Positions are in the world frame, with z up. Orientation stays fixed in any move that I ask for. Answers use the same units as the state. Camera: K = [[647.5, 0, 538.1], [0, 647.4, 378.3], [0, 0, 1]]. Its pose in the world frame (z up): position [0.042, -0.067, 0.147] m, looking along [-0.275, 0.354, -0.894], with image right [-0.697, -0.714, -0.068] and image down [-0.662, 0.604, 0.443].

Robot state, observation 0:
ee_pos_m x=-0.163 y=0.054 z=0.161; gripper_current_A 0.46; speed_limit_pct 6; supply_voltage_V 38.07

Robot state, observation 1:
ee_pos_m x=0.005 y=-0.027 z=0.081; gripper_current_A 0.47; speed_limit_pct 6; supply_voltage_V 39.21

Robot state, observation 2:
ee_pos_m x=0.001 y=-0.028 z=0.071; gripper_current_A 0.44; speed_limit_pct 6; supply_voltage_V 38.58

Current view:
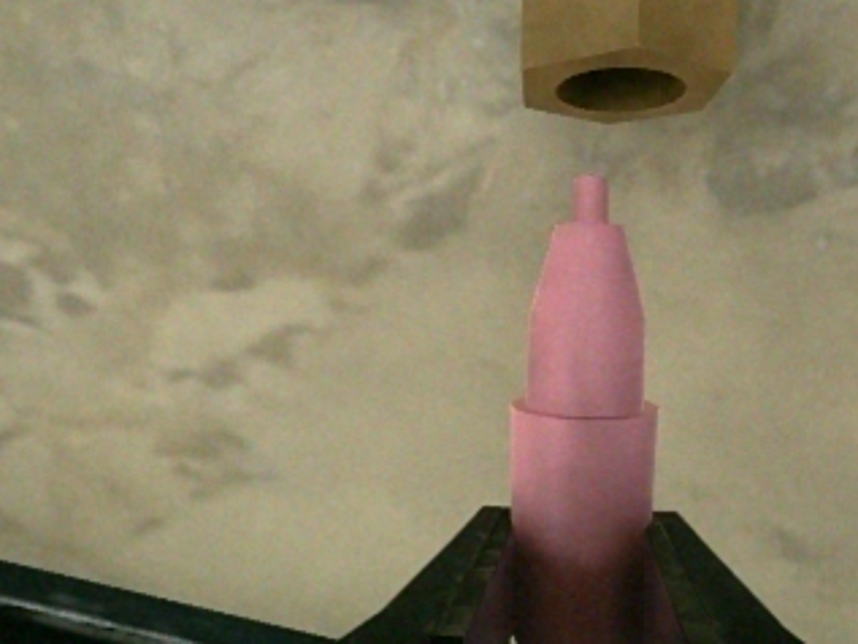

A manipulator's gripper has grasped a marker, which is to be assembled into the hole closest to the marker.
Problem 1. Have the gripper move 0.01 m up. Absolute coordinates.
x=0.001 y=-0.028 z=0.081
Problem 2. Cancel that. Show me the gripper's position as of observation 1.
x=0.005 y=-0.027 z=0.081
